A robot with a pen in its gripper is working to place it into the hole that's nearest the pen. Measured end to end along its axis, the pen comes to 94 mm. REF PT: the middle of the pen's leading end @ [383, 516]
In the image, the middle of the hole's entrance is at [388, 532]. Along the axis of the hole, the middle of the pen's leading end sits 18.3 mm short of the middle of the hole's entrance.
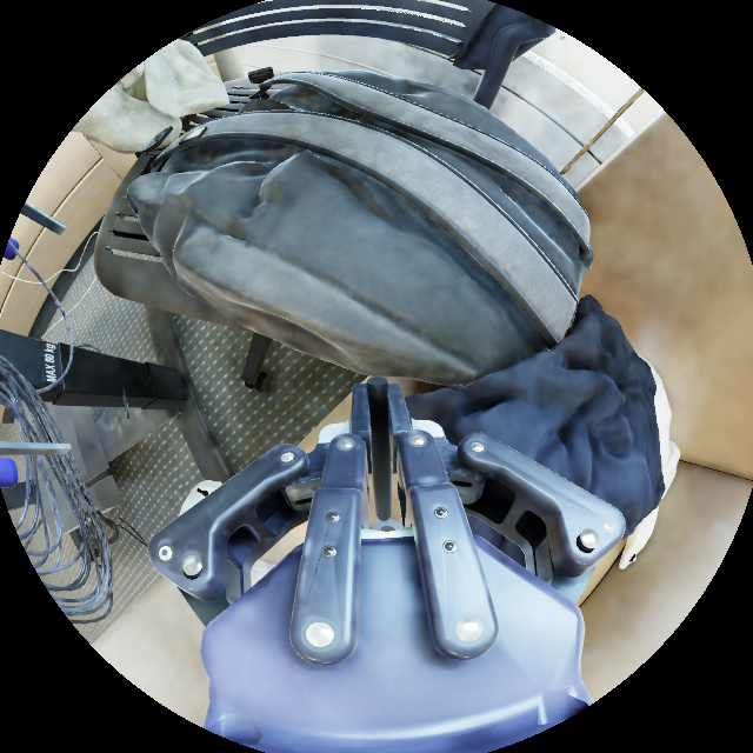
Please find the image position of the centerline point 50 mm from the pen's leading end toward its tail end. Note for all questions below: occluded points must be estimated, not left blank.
[381, 458]
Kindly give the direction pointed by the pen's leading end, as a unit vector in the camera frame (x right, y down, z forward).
[0.05, 0.92, 0.39]
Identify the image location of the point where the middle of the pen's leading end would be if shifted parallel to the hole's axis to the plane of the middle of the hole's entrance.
[380, 532]
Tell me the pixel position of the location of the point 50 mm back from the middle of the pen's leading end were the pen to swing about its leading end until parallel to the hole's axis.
[394, 456]
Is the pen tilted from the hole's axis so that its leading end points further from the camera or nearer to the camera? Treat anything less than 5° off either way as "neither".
neither
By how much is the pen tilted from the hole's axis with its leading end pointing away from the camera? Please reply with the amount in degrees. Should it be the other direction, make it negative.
+3
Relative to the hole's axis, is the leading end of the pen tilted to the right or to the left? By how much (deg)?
right, 8°
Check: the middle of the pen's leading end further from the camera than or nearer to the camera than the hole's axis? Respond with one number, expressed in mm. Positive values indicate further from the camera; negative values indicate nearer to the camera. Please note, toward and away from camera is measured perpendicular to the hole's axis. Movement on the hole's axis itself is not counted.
-1.0
